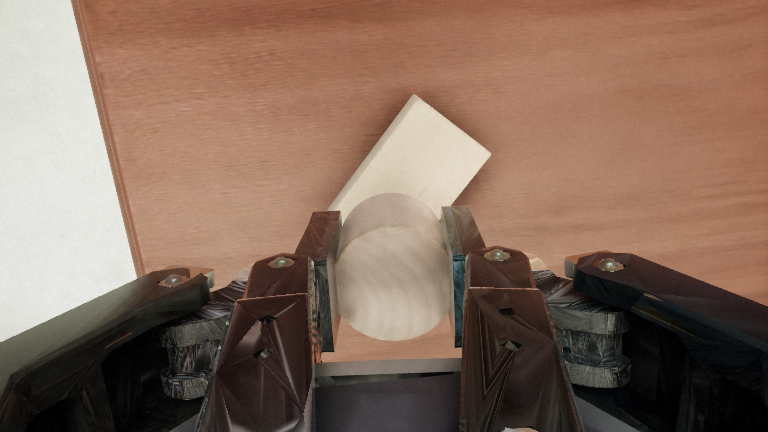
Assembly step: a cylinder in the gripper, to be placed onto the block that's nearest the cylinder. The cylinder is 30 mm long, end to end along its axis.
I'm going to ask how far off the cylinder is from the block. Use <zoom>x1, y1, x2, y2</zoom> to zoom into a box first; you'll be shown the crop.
<zoom>150, 0, 580, 430</zoom>
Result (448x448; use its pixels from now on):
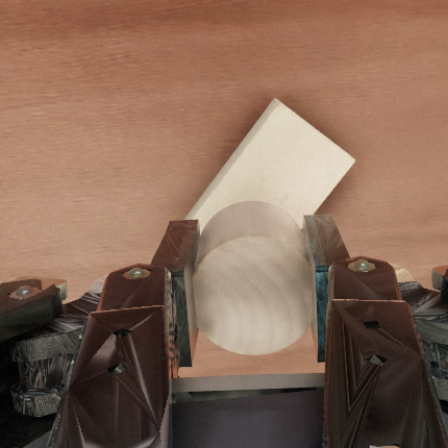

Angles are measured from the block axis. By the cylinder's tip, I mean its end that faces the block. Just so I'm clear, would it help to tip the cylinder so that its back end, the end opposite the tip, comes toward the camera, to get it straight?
No

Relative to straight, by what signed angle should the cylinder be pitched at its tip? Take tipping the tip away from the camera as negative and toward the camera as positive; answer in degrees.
+1.5°

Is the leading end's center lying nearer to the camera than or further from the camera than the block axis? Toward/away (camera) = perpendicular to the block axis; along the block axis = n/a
further

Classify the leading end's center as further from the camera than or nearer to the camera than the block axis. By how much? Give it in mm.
further, 3 mm

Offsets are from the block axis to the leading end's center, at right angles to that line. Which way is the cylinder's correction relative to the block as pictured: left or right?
Right

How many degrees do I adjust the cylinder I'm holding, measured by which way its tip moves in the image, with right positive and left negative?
-4.0°

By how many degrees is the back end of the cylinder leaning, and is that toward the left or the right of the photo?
4.0°, toward the left.
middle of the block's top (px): x=256, y=212
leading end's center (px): x=251, y=252
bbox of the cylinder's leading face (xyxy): [197, 200, 305, 301]
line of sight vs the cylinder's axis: 19.7°
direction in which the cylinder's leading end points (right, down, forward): [0.01, -0.29, 0.96]
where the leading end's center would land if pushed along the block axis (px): x=246, y=227
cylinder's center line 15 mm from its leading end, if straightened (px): x=256, y=273
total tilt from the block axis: 4.2°
